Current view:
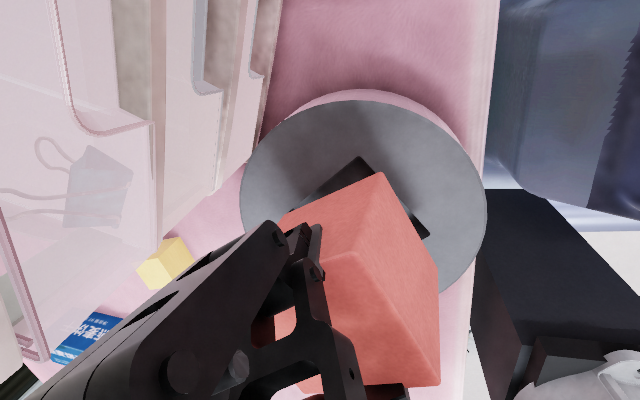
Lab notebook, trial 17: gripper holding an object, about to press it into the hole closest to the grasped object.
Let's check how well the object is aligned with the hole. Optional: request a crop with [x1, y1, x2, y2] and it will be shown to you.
[210, 70, 530, 390]
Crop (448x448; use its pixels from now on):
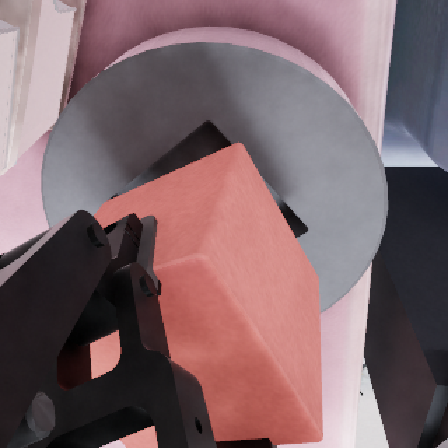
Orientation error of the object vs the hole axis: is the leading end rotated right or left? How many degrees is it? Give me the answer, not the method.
right, 6 degrees
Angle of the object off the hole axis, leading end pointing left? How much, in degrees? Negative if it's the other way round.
-6
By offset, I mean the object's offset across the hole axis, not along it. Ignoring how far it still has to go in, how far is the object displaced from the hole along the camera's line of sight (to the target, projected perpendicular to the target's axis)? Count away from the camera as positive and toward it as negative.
-9.9 mm
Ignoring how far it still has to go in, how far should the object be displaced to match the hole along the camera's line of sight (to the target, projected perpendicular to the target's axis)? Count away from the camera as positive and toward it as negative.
+9.9 mm
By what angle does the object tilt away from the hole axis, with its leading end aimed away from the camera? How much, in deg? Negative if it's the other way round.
-1
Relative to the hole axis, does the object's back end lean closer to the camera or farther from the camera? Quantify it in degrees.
farther, 1 degree
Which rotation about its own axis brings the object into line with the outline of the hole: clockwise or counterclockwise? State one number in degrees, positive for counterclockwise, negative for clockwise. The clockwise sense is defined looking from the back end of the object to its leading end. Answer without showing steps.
11
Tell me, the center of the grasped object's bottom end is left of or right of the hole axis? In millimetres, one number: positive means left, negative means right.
-4.4
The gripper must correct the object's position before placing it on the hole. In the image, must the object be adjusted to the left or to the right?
To the left
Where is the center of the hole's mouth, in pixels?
(200, 218)
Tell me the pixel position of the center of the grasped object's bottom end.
(206, 238)
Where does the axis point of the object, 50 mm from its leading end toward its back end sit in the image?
(176, 325)
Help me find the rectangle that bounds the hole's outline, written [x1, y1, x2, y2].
[99, 118, 310, 297]
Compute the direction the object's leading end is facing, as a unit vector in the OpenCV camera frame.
[0.30, -0.47, 0.83]
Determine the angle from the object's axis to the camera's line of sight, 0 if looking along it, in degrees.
37 degrees
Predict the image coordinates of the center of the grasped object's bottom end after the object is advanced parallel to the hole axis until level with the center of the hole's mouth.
(211, 203)
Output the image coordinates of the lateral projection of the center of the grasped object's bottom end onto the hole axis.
(193, 254)
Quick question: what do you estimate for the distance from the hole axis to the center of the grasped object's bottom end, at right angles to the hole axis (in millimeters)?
10.8 mm
